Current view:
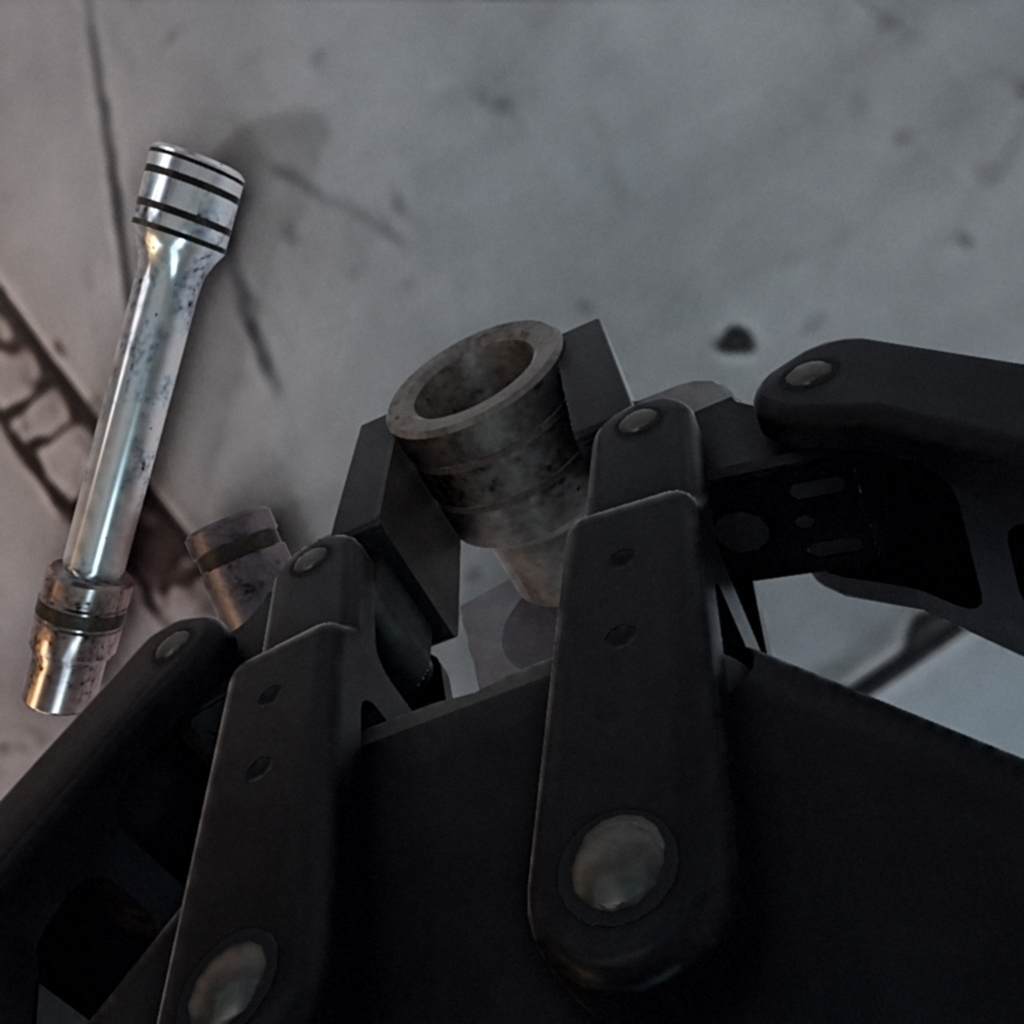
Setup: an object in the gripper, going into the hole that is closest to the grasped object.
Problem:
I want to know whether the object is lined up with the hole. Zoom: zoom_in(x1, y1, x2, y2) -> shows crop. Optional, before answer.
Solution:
zoom_in(300, 300, 860, 860)
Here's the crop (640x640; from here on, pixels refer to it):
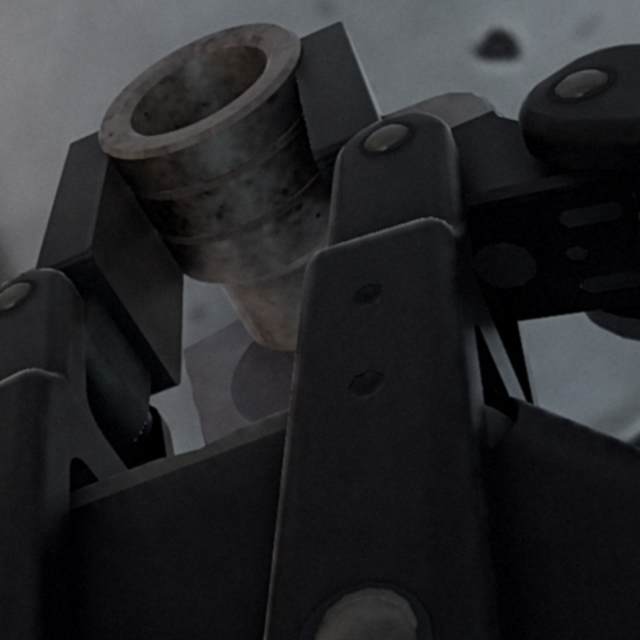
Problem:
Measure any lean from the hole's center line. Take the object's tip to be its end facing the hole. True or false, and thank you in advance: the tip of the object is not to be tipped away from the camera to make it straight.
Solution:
True
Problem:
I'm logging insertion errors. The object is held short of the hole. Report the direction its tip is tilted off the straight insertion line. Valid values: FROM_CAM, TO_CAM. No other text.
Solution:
FROM_CAM
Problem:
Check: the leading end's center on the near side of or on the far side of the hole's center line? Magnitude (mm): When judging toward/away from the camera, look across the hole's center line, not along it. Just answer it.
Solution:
near side, 2.8 mm
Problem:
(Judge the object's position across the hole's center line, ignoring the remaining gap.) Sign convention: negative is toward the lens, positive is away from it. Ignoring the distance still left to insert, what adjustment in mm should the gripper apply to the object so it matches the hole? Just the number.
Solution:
2.8
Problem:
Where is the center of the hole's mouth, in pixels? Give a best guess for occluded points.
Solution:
(314, 356)
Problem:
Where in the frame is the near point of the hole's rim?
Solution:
(343, 409)
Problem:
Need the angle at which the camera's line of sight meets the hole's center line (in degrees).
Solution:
54 degrees
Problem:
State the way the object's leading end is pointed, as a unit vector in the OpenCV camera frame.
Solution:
[0.42, 0.73, 0.53]
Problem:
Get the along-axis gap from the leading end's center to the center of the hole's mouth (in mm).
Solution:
11.9 mm
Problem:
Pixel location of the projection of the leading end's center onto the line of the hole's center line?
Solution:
(284, 305)
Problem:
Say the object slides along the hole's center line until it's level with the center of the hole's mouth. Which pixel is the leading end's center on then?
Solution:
(341, 352)
